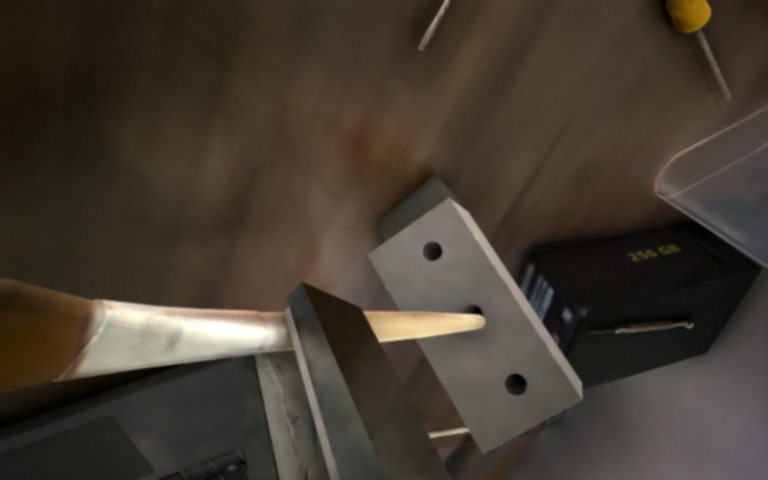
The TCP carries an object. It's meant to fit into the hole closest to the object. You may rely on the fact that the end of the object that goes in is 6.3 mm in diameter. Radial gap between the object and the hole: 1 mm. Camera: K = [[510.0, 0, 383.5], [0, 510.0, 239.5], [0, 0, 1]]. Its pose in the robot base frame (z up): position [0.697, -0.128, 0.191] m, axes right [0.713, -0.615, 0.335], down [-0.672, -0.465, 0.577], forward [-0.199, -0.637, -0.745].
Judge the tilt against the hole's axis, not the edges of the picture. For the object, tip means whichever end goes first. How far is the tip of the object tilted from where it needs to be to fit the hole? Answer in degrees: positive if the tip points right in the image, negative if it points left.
+8°
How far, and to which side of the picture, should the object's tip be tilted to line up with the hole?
8° to the left
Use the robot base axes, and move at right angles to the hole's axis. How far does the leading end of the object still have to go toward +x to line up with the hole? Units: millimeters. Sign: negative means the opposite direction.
-1.8
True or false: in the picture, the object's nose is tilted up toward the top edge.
False
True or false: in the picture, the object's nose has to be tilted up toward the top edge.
True
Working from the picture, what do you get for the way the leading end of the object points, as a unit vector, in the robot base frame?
[0.08, -0.90, -0.42]
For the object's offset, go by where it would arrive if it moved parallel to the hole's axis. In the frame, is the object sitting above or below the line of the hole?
Below
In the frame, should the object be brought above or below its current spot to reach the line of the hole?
Above
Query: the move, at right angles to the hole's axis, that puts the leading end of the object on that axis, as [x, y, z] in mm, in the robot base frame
[-1.8, 2.3, -3.9]
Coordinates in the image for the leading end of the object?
(480, 321)
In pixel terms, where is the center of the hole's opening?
(472, 315)
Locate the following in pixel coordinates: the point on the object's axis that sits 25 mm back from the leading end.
(458, 322)
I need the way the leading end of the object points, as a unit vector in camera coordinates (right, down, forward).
[0.47, 0.12, 0.87]
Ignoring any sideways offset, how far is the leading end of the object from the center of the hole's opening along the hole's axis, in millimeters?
Hard to tell when looking along the axis: about 3 to 25 mm. A look from the side would help.
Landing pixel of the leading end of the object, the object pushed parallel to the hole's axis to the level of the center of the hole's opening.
(483, 320)
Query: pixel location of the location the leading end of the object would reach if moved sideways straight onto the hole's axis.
(469, 315)
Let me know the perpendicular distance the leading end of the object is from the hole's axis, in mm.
4.9
